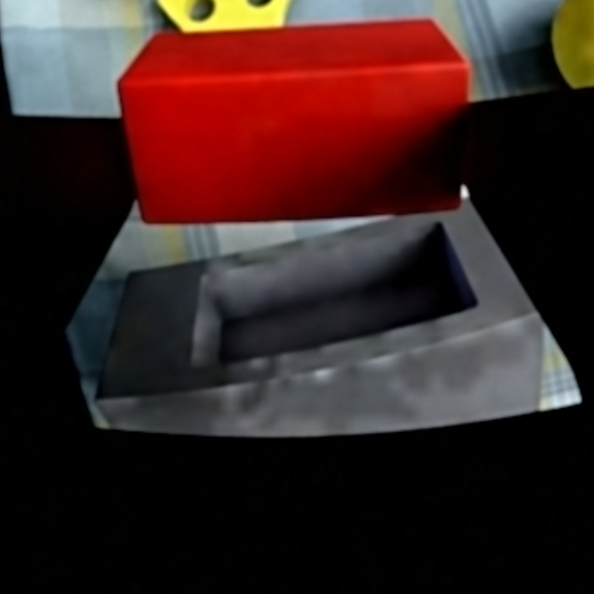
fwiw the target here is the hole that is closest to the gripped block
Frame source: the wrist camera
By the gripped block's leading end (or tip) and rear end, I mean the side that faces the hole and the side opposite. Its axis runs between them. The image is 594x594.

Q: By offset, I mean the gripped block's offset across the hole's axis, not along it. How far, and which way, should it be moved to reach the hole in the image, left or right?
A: 1.0 mm left
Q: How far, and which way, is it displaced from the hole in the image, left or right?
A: 1.0 mm right
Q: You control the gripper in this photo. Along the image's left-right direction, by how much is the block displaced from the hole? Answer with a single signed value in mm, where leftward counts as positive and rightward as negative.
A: -1.0 mm
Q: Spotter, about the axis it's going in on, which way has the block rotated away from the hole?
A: Clockwise
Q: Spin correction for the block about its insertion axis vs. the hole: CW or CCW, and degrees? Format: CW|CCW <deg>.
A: CCW 3.1
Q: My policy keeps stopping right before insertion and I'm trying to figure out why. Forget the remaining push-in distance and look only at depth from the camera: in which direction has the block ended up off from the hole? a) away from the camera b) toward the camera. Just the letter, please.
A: b
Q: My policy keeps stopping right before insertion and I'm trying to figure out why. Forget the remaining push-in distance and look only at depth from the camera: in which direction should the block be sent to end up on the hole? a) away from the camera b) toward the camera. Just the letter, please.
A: a
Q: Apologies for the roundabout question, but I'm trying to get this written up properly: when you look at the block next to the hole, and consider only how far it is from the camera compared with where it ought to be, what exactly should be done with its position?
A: Move it farther from the camera
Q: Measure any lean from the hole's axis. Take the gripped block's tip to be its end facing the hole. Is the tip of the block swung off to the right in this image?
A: No.
